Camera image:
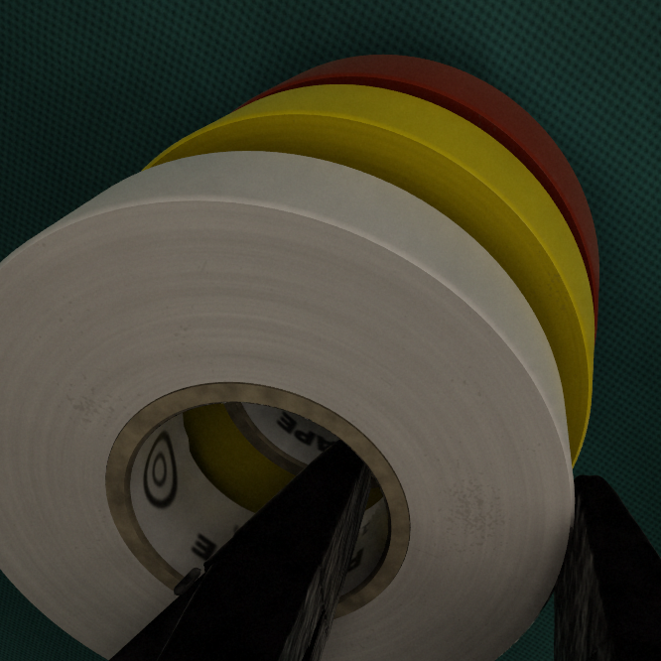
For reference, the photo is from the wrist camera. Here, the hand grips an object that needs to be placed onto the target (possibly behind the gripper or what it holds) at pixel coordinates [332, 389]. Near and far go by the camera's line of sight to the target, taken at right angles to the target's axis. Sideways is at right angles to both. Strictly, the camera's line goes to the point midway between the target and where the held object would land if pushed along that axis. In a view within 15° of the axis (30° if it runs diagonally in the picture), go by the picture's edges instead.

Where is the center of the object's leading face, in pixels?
(293, 436)
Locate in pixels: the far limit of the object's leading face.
(198, 597)
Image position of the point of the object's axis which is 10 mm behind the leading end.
(276, 476)
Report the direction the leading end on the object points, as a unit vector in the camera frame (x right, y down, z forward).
[0.06, -0.58, 0.81]
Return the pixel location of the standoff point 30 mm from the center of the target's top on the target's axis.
(260, 510)
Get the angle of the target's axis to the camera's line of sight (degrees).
34.2
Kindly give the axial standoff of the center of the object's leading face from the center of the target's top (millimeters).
9.9
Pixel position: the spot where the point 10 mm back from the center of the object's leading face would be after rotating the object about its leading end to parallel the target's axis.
(268, 476)
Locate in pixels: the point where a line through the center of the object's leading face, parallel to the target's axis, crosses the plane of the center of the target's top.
(314, 402)
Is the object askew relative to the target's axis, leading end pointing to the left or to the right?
left
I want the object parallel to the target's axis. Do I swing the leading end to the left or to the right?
right
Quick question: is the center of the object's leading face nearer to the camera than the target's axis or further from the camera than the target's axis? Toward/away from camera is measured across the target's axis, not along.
further
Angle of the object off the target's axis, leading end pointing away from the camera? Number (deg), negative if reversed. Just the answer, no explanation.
3.7
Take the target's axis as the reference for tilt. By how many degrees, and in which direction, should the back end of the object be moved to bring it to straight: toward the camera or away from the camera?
3.7°, away from the camera
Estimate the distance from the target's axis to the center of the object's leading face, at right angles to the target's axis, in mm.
4.0
